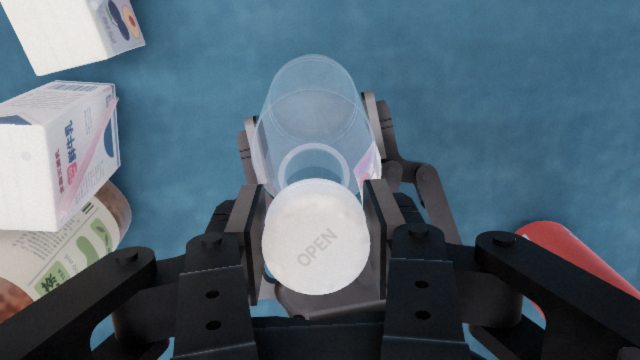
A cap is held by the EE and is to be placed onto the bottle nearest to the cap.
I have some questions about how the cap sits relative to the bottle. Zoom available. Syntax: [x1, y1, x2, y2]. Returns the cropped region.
[220, 110, 440, 330]
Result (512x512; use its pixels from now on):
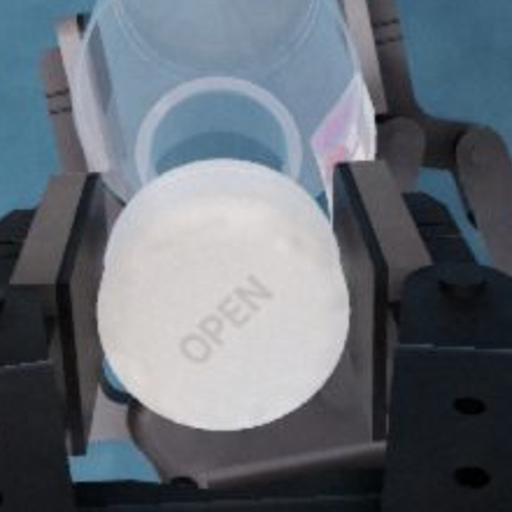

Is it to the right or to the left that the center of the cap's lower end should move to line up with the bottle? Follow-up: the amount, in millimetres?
0.0 mm

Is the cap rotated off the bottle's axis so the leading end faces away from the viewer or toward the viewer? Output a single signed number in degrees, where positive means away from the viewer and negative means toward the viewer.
7

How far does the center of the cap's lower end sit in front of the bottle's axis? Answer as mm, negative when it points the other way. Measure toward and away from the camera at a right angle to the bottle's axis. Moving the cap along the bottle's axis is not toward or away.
2.8

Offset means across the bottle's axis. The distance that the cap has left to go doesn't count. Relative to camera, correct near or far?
Far

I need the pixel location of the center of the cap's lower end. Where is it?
[222, 271]

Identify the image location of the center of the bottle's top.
[219, 158]

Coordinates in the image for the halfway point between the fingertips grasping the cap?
[220, 248]

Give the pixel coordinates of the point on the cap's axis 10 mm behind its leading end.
[223, 299]

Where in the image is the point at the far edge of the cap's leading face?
[225, 378]

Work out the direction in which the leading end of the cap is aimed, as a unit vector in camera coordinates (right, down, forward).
[-0.02, -0.28, 0.96]

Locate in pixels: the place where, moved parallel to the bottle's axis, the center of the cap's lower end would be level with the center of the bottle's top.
[218, 144]

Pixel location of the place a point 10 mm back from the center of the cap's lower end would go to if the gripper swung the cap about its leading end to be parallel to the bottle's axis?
[223, 307]

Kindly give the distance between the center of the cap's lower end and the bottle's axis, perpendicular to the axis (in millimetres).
2.8
